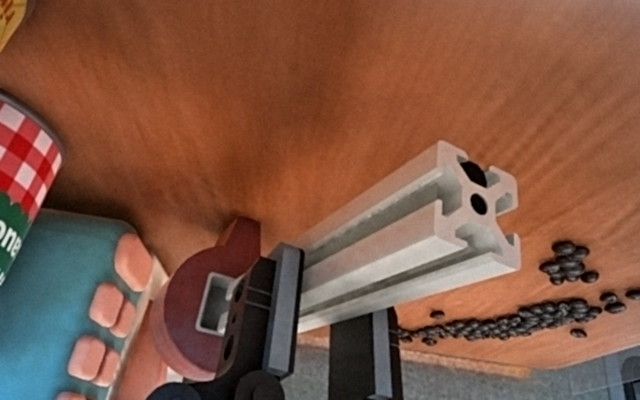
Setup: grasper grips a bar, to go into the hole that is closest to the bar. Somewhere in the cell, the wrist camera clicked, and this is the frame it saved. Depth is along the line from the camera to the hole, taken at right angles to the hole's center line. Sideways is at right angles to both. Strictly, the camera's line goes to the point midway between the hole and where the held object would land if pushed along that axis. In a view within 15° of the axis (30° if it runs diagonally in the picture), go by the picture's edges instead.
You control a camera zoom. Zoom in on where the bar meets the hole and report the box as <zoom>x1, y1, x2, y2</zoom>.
<zoom>180, 240, 340, 400</zoom>
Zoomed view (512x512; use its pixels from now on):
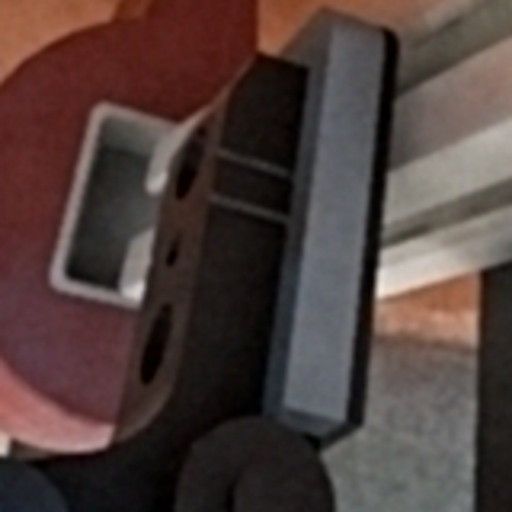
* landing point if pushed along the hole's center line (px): (201, 239)
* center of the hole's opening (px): (162, 214)
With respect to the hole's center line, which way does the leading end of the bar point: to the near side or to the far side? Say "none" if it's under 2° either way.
none
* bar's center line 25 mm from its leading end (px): (283, 200)
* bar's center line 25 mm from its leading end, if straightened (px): (286, 195)
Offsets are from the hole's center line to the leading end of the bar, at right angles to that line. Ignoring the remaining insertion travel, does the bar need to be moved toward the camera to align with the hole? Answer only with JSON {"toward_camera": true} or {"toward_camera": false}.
{"toward_camera": true}
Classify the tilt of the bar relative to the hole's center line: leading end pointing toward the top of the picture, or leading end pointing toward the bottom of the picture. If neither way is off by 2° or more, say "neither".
neither
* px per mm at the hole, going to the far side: 7.2
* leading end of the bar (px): (213, 233)
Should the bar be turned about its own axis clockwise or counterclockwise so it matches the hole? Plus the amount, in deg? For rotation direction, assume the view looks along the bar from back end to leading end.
1° counterclockwise
